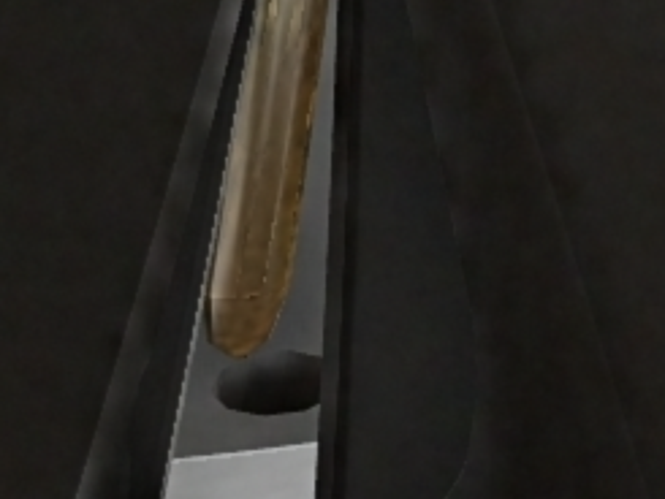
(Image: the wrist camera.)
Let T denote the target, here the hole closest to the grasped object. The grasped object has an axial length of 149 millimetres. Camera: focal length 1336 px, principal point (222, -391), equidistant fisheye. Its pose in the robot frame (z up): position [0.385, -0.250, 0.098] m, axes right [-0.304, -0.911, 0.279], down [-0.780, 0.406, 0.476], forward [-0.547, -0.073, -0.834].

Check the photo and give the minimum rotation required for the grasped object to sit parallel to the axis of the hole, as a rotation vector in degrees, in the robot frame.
[-3, -7, 2]
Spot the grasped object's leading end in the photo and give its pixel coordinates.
(237, 351)
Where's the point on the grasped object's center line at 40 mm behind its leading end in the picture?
(282, 38)
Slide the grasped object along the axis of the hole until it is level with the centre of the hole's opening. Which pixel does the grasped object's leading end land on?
(232, 377)
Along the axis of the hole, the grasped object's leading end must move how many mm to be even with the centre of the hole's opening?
5.2 mm
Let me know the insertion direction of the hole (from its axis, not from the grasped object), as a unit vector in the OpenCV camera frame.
[-0.08, 0.88, 0.47]
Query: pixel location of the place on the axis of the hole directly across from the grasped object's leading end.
(283, 357)
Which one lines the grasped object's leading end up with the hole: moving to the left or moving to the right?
right
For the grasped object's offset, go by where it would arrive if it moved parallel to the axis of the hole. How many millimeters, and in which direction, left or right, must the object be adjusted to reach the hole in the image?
4.4 mm, right
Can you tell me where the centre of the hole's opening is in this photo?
(277, 382)
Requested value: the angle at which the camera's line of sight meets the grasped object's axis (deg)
37.7 degrees
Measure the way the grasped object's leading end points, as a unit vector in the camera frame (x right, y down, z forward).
[-0.08, 0.93, 0.35]
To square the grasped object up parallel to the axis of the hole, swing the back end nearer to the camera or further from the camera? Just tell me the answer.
nearer
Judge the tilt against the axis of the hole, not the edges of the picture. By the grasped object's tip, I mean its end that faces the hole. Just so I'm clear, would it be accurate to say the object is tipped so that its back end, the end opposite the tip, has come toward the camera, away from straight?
No
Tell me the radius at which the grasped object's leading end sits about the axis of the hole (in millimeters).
4.4 mm
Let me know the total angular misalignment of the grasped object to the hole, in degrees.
7.7 degrees
